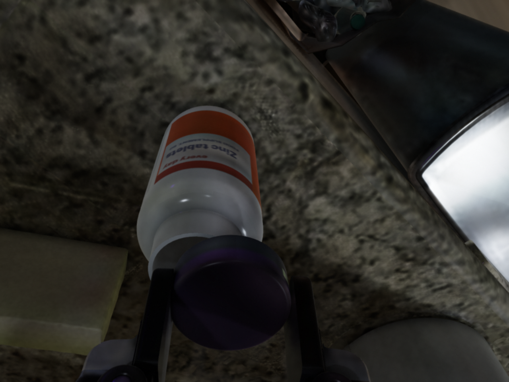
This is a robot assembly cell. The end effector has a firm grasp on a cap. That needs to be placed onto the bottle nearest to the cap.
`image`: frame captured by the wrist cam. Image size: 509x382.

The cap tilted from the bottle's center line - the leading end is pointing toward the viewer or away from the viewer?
Away
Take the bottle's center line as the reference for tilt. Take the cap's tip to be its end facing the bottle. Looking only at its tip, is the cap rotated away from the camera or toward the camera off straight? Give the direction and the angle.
Away from the camera, 3°
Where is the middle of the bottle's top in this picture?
(196, 271)
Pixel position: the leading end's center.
(230, 281)
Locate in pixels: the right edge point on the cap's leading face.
(286, 283)
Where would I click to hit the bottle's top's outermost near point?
(197, 232)
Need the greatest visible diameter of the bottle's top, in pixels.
97 px
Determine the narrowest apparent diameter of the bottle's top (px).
73 px
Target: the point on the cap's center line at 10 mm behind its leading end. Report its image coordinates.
(230, 301)
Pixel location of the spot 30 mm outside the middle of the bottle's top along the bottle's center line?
(190, 340)
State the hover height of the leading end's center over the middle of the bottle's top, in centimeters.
0.47 cm
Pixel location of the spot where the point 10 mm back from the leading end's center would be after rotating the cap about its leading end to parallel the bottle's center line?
(230, 302)
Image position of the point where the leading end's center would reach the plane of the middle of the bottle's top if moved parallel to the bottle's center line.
(230, 272)
